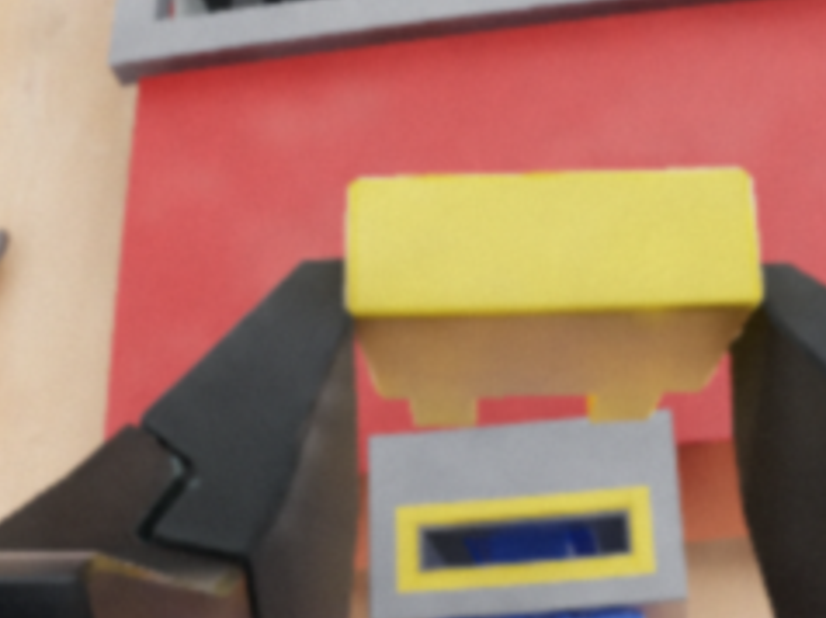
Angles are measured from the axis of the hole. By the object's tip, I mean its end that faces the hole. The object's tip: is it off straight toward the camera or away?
Away, by 11.2°.
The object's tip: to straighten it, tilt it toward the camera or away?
Toward, by 11.2°.
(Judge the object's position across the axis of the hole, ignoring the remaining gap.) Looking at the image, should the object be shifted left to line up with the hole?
Yes
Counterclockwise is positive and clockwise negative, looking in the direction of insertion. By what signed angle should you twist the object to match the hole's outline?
+1.7°
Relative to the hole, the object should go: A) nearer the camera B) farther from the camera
A
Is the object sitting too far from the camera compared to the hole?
Yes
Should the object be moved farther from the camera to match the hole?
No
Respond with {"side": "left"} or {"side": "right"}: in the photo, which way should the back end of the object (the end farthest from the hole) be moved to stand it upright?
{"side": "left"}
